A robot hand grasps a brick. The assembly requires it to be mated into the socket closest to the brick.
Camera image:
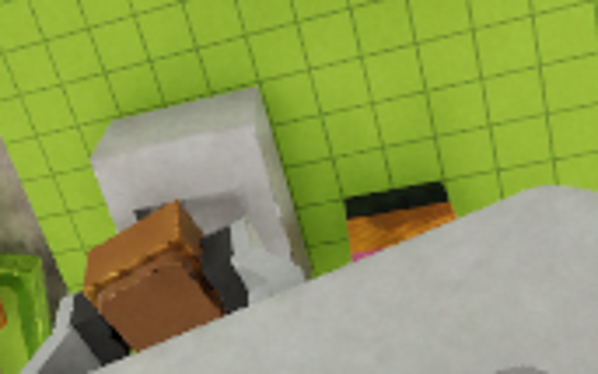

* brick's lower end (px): (161, 262)
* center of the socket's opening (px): (199, 245)
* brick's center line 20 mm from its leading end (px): (163, 306)
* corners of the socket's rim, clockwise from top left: (132, 210), (237, 189), (266, 281), (165, 297)
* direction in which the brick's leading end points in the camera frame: [-0.01, -0.41, 0.91]
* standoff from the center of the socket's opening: 0.014 m
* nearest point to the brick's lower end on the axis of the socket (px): (194, 271)
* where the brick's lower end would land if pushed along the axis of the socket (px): (169, 237)
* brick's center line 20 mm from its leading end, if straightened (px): (148, 305)

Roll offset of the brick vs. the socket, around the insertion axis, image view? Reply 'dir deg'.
ccw 16

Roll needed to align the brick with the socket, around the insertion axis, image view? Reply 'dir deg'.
cw 16

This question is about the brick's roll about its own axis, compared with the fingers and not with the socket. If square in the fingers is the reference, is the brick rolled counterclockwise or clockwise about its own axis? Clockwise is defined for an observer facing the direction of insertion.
counterclockwise

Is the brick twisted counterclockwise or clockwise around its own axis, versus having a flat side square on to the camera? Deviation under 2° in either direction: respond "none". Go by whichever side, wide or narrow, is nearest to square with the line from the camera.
counterclockwise

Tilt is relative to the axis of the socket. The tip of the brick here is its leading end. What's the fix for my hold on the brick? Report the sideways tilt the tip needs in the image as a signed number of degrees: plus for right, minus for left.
11°

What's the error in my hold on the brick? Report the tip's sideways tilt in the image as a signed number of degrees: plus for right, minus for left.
-11°
